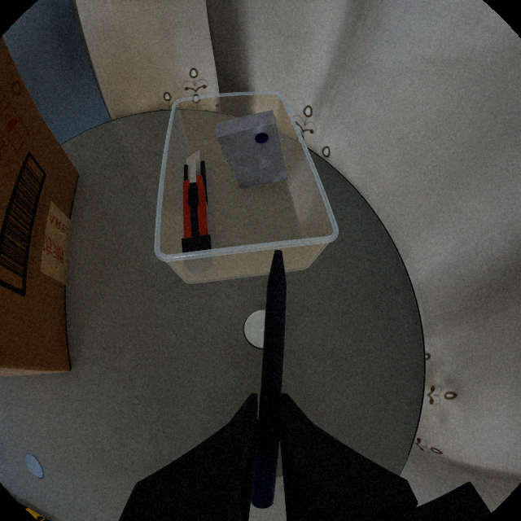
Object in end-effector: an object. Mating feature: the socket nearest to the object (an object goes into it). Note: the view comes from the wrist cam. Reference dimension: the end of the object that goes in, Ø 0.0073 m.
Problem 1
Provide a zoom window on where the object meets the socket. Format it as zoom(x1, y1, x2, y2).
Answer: zoom(160, 100, 380, 320)
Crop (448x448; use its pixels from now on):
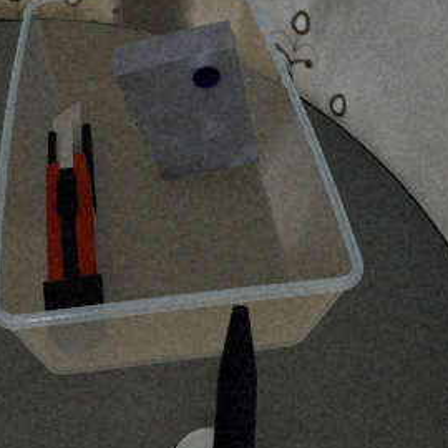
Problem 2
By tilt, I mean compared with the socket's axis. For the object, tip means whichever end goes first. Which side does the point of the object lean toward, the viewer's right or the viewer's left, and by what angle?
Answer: The viewer's right, 9.1°
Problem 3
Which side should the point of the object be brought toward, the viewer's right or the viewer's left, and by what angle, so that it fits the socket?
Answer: The viewer's left, 9.1°
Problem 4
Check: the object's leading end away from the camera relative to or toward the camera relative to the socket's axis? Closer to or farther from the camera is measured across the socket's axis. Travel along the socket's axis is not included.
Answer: away
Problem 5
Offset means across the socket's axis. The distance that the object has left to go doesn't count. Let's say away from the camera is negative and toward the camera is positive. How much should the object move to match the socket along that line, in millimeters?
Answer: +1.6 mm
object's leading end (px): (240, 304)
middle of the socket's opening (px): (206, 77)
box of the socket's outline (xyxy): [194, 68, 218, 87]
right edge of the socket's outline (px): (218, 75)
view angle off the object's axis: 66.2°
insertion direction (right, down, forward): [-0.09, -0.92, 0.38]
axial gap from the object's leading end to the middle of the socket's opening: 88.6 mm
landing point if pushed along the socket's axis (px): (206, 81)
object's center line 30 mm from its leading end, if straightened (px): (255, 420)
